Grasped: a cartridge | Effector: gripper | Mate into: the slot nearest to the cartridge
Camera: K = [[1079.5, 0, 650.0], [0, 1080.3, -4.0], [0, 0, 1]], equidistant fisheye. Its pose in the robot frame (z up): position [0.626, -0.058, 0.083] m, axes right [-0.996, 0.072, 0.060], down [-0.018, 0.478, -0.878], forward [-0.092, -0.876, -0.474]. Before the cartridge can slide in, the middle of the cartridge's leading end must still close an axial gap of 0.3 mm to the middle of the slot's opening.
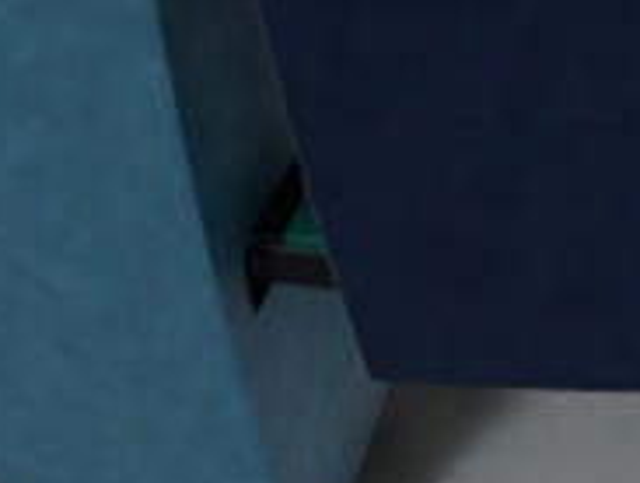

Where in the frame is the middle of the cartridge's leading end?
(276,212)

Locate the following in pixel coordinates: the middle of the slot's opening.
(278,233)

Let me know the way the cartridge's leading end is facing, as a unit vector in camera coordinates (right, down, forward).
[-1.00, -0.06, 0.06]

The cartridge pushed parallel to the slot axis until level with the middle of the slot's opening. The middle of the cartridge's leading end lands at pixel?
(272,211)

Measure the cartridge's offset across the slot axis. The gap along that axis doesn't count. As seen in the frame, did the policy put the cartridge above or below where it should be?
Above

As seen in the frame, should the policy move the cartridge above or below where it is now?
Below

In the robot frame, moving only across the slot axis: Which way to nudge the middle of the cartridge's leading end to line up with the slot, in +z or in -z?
-z

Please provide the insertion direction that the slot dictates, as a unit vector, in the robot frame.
[0.99, -0.16, 0.00]

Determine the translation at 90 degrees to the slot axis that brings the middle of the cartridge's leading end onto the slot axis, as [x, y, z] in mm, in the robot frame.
[0.0, -0.2, -2.3]

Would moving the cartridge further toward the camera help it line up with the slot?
No

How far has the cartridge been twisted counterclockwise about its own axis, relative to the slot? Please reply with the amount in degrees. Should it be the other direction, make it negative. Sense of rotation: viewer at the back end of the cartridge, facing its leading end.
-2.4

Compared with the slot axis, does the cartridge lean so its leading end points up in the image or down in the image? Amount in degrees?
2.0° down

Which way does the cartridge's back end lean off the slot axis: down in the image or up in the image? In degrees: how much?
2.0° up

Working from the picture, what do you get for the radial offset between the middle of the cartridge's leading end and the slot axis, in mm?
2.3
